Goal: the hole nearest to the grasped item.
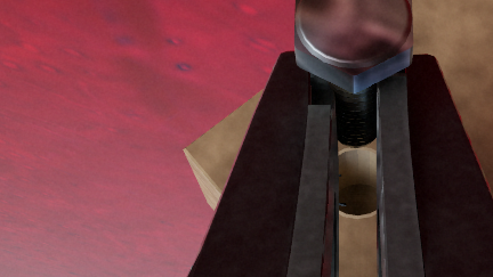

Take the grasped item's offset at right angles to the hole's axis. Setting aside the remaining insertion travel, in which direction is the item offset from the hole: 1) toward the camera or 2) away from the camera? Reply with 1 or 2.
1

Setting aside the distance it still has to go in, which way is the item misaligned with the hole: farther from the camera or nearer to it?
Nearer

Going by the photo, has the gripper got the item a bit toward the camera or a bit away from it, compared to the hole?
A bit toward the camera, 2.5 mm.

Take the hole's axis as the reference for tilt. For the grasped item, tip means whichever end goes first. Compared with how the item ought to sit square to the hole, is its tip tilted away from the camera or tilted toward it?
Toward it

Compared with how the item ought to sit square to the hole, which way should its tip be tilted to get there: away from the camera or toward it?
Away from the camera
